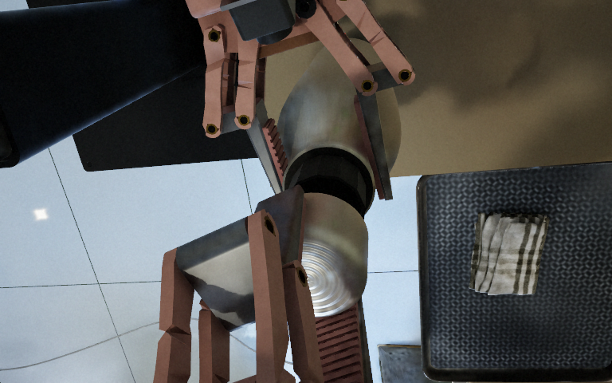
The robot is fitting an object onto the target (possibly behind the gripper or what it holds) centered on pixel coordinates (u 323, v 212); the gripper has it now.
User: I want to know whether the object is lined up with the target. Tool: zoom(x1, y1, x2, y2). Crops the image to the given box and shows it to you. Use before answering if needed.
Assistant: zoom(230, 120, 420, 310)
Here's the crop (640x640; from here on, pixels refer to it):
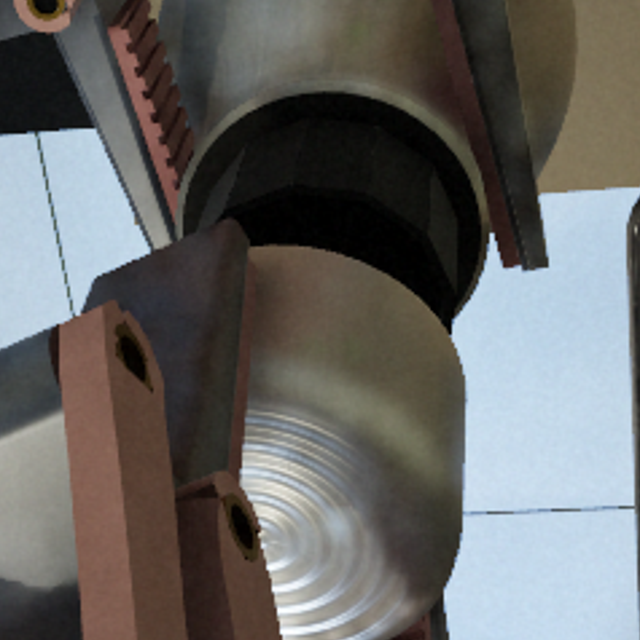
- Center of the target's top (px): (315,312)
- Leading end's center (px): (299,383)
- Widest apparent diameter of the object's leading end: 334 px
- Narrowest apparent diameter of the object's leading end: 259 px
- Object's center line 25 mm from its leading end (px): (264,509)
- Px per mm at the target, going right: 7.0
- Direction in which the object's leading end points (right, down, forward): [0.19, -0.53, 0.82]
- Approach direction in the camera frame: [0.12, -0.42, 0.90]

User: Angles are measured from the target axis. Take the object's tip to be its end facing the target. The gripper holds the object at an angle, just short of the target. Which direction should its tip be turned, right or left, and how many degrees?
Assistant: Left, 2.8 degrees

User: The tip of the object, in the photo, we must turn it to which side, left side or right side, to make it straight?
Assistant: left

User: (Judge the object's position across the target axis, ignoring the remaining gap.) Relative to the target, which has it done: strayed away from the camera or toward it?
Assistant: away

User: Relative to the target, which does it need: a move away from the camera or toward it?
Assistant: toward

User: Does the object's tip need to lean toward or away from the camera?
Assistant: It needs to lean away from the camera.

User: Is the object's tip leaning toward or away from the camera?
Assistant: It's leaning toward the camera.
